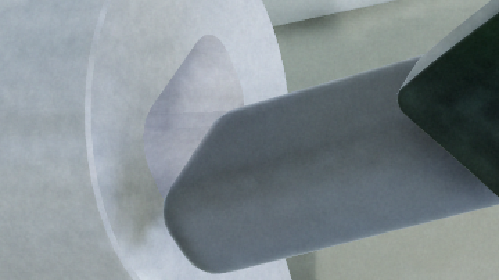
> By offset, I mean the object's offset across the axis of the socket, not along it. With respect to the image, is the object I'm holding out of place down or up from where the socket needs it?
down

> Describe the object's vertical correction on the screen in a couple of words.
Move it up

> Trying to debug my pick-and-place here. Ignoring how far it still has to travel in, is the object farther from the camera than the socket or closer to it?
Closer

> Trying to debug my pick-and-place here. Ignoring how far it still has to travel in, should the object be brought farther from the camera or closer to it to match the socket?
Farther

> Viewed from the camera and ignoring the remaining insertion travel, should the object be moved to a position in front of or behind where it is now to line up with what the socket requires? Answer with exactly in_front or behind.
behind

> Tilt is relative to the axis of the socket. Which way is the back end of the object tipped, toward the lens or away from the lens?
Toward the lens

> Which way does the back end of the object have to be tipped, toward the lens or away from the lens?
Away from the lens

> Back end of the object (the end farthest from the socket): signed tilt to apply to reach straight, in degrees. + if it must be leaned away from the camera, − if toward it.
6°

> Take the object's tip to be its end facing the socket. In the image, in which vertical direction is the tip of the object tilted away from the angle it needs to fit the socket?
Down
